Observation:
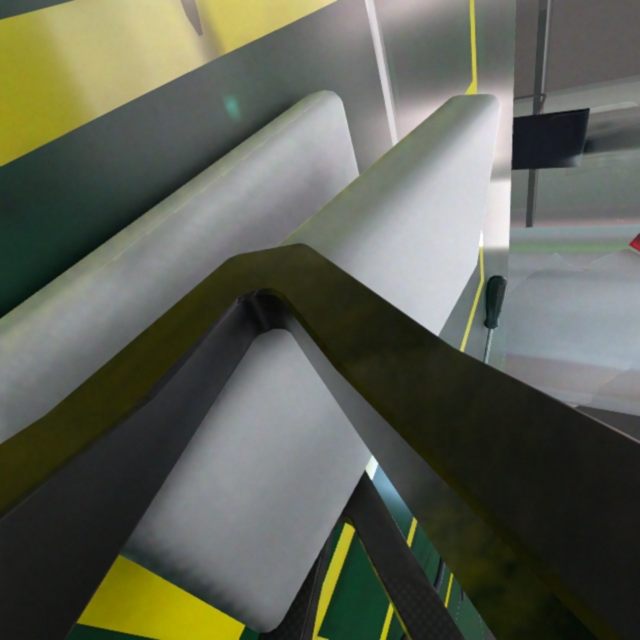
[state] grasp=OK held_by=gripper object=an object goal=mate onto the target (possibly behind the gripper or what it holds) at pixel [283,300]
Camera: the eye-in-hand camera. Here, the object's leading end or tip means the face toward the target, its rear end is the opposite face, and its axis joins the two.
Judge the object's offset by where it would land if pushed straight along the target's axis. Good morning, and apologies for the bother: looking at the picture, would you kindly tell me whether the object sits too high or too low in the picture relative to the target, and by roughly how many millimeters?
Too high, by 2.4 mm
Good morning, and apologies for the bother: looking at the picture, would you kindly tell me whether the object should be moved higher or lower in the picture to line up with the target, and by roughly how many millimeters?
Lower, by 2.4 mm
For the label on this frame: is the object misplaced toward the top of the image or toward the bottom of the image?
Top
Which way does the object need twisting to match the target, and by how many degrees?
Counterclockwise, 3°
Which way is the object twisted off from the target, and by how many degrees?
Clockwise, 3°
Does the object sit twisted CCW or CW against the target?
It sits twisted 3° CW.
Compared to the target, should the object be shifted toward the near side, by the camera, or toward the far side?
Toward the near side, 3.4 mm.
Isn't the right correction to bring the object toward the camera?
Yes
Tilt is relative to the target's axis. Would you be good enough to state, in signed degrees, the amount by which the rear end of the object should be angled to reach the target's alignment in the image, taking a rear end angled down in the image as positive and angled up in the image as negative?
-10°
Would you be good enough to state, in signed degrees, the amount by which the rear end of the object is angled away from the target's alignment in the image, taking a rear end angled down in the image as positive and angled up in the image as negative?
+10°
